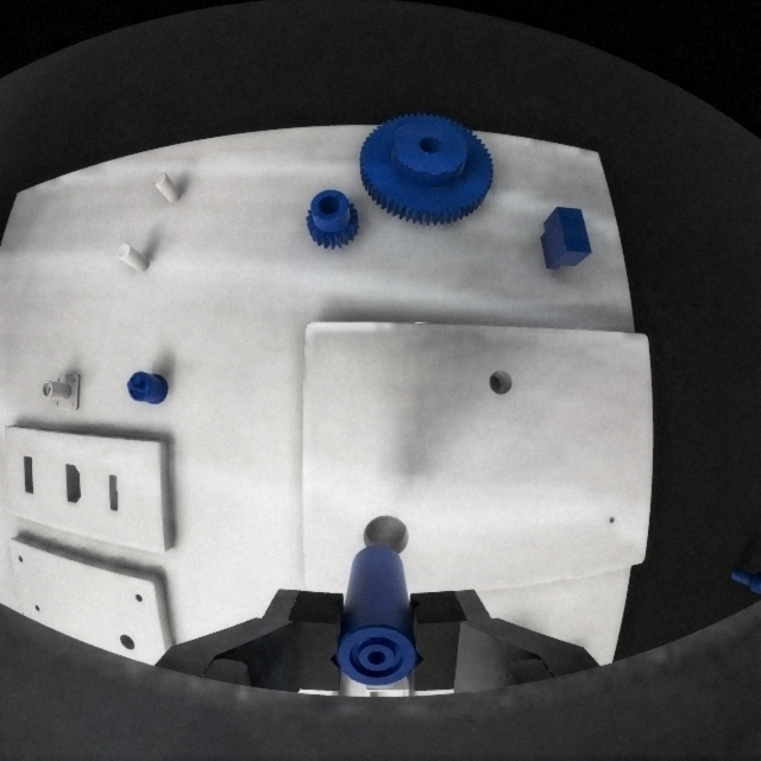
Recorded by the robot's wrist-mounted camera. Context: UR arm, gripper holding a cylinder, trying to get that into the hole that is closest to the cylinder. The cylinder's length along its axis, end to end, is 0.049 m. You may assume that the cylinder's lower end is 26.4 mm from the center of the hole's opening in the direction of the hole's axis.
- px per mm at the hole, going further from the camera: 2.5
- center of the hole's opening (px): (386, 536)
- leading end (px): (377, 568)

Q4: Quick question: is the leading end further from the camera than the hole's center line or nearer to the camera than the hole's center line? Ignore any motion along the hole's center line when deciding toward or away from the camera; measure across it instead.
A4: further

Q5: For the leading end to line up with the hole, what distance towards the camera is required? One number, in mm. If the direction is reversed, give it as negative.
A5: 2
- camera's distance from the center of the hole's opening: 15.0 cm
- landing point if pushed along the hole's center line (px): (377, 543)
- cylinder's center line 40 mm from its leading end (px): (376, 634)

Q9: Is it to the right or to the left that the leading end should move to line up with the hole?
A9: right

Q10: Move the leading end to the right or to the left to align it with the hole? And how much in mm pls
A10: right, 3 mm

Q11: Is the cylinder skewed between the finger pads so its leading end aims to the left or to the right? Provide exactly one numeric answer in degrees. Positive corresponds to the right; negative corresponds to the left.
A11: 1
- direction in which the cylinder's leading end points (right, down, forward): [0.00, 0.09, 1.00]
